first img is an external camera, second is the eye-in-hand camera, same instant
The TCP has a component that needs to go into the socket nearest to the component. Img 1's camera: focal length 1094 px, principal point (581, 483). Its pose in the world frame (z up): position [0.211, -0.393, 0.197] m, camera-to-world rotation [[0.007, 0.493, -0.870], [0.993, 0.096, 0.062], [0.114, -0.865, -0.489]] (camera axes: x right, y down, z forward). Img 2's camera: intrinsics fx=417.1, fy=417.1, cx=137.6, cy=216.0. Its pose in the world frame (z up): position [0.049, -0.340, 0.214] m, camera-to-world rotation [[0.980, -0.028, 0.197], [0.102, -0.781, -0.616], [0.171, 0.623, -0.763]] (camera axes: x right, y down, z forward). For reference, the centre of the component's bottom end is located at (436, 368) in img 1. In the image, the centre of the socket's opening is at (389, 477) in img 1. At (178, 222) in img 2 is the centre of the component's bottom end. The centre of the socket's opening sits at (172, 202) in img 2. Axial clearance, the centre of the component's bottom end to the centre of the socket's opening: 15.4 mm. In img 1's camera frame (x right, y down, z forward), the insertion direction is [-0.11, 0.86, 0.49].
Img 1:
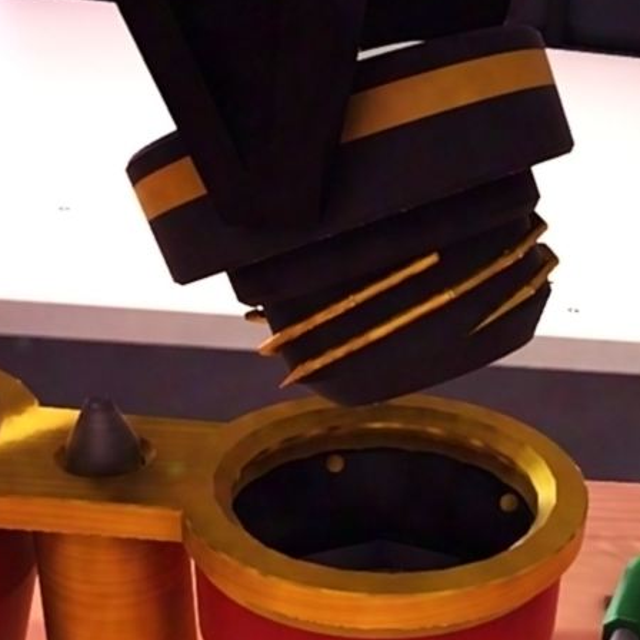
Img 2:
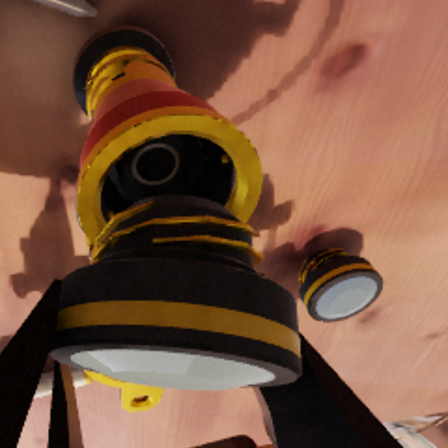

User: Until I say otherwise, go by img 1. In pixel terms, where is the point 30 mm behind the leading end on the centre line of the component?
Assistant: (350, 139)
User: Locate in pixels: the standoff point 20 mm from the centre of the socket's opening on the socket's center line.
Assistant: (393, 339)
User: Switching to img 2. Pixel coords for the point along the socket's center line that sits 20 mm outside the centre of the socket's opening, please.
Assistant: (190, 249)
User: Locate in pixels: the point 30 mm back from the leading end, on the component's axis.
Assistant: (171, 345)
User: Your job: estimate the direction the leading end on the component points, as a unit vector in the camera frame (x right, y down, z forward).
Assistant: [0.10, -0.88, 0.46]
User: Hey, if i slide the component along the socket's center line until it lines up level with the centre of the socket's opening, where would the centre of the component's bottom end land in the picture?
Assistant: (165, 186)
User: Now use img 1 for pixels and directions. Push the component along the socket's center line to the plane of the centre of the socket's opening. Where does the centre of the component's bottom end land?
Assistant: (430, 471)
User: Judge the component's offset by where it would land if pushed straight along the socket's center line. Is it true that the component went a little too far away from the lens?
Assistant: Yes
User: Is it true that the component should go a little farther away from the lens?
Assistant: No
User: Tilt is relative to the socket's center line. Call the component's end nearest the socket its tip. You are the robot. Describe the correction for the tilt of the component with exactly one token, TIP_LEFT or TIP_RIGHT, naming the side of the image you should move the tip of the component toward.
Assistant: TIP_LEFT
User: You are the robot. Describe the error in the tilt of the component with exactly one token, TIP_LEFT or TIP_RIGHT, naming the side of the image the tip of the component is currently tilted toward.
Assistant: TIP_RIGHT
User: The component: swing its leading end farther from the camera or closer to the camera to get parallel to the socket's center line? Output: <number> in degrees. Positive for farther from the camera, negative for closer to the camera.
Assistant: +16
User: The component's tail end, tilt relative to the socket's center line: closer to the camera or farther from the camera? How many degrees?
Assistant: Farther, 16°
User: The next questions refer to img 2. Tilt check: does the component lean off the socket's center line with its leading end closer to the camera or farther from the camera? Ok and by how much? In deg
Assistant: Closer, 18°
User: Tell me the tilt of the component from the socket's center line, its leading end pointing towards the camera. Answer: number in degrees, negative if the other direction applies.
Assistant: +18
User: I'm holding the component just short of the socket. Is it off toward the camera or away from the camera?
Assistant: It's off toward the camera.
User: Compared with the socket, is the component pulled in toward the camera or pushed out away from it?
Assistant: Pulled in
